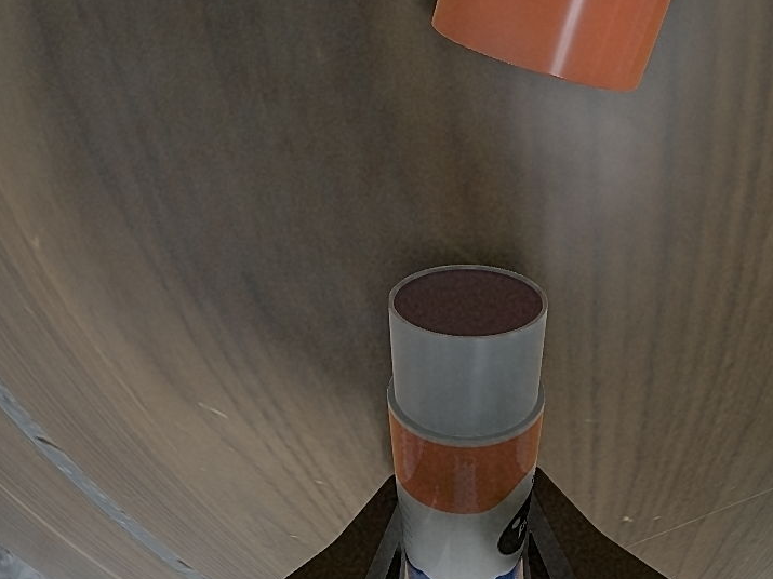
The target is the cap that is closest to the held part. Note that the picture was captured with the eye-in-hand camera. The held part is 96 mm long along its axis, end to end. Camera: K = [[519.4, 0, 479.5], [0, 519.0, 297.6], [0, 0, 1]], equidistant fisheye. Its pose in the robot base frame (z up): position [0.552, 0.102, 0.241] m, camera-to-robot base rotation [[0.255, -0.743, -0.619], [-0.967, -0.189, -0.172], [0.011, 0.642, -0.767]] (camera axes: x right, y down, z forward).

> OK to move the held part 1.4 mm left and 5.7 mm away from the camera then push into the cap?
No. Swing the held part's tail end 15° left and 10° away from the camera, pivoting on its leading end. Then make that move, and push it straight in.

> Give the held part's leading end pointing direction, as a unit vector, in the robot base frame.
[0.95, 0.22, -0.21]

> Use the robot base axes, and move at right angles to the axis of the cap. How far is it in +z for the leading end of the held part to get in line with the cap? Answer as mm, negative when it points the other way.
-5.9

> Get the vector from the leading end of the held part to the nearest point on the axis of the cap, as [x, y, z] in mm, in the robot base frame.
[0.0, 0.4, -5.9]
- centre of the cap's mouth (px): [536, 48]
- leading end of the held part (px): [468, 296]
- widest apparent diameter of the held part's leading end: 160 px
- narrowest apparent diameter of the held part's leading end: 74 px
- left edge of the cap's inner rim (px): [441, 21]
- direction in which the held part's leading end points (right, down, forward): [0.03, -0.89, -0.46]
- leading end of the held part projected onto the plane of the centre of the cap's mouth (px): [545, 60]
